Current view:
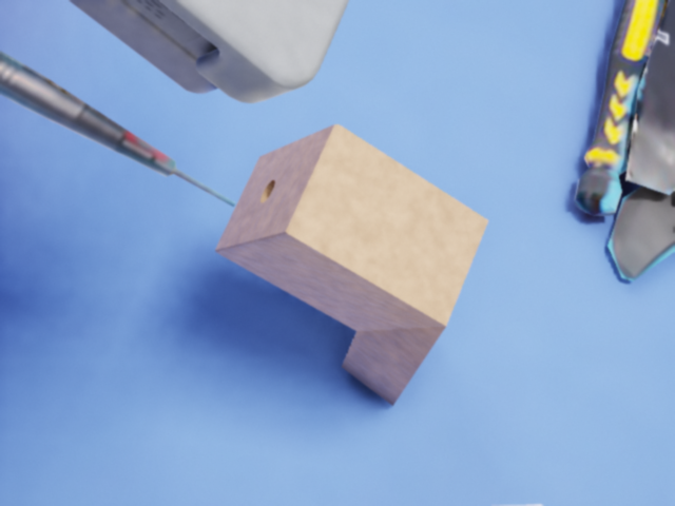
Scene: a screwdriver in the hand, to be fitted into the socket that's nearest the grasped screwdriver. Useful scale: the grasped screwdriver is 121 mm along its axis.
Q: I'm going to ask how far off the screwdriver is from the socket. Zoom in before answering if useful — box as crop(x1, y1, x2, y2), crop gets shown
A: crop(110, 100, 290, 280)
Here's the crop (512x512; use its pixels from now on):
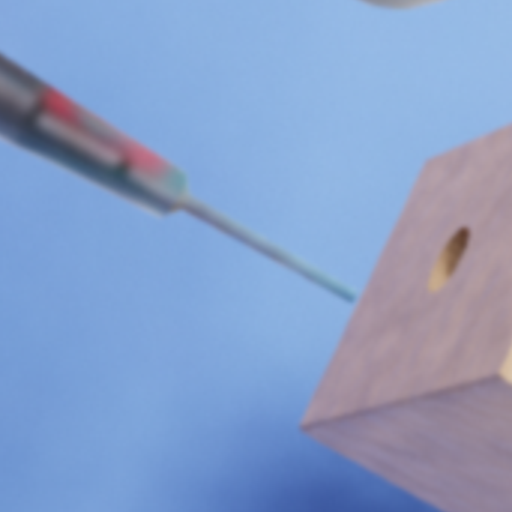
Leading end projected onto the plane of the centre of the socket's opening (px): (405, 327)
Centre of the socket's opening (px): (449, 259)
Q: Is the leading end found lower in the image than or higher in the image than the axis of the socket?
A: Lower
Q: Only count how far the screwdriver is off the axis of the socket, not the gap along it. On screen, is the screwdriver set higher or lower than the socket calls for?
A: lower
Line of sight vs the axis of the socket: 73.5°
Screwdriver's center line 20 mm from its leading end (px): (166, 191)
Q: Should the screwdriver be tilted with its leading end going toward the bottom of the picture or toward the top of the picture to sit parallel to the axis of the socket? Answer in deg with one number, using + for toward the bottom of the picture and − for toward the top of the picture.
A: 0.8
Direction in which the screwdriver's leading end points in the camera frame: [0.81, 0.46, 0.36]
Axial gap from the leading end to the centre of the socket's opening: 0.006 m
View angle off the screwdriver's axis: 74.9°
